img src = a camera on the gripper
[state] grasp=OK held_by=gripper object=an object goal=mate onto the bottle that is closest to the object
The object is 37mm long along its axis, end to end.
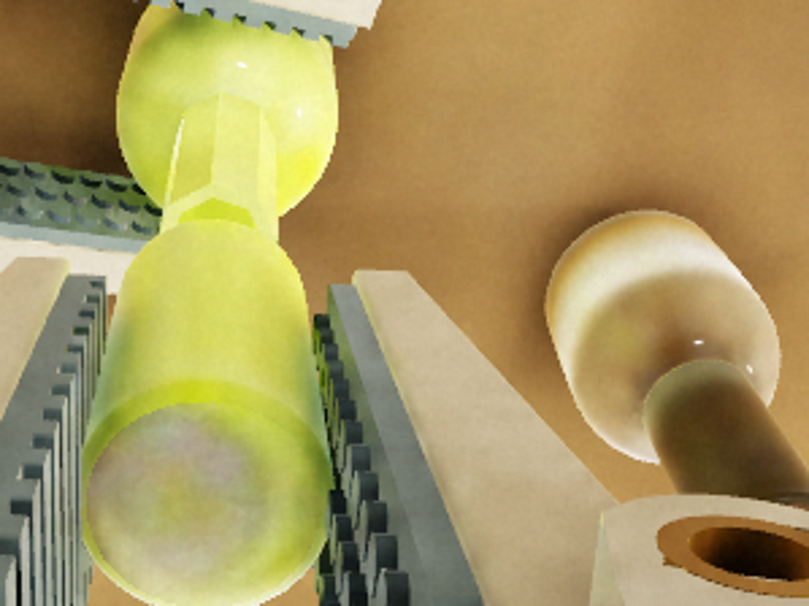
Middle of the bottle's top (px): [216, 243]
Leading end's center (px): [211, 309]
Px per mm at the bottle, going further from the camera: 9.0
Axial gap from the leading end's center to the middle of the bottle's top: 25.9 mm
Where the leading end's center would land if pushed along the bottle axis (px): [218, 205]
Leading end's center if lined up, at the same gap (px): [209, 351]

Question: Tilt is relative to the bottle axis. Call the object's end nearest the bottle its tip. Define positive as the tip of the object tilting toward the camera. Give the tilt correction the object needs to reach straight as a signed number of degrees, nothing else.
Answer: 4.1

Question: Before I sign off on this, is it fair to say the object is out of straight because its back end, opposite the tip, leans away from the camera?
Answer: No

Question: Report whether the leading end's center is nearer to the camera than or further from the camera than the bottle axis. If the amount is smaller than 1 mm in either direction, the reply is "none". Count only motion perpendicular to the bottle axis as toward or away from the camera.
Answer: Nearer

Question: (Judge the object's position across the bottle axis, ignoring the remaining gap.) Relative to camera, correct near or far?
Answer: Far

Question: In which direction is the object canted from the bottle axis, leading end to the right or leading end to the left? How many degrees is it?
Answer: 0.5 degrees left
